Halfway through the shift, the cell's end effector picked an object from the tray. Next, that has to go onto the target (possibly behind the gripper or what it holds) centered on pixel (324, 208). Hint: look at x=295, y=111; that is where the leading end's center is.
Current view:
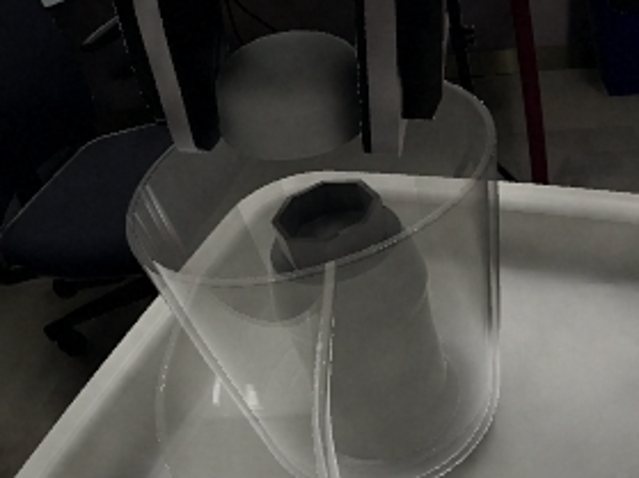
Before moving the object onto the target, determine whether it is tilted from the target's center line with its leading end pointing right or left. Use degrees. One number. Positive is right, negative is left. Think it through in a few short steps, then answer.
Leading end at x=295, y=111
10 mm back along its center line: x=288, y=69
If it were straight, that would be at x=281, y=67
The difference has a component of 6.3 px right
At about 5.24 px/mm, that's 6.3 / 5.24 = 1.2 mm
Its upper end leans asin(1.2 / 10) = 7° that way, so its leading end points left
Answer: -7
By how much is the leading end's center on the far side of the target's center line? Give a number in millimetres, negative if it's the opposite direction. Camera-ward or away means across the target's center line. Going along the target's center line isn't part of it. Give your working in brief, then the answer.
Leading end at x=295, y=111, target at x=324, y=208
Gap along the axis ≈ 25.4 mm
Pushed straight on, it lands at x=327, y=212
Its miss has a component of 4.7 px closer to the camera
Scale that way ≈ 2.42 px/mm
Offset = 4.7 / 2.42 = 1.9 mm
Answer: -1.9
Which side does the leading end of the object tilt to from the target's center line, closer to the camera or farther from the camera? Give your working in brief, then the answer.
If it were straight, the object would be seen about 67° from end-on
It's seen about 57° from end-on
Its upper end leans 67 - 57 = 10° closer to the camera, so its leading end points farther from the camera
Answer: Farther
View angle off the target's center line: 58°
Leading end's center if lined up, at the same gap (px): x=292, y=108
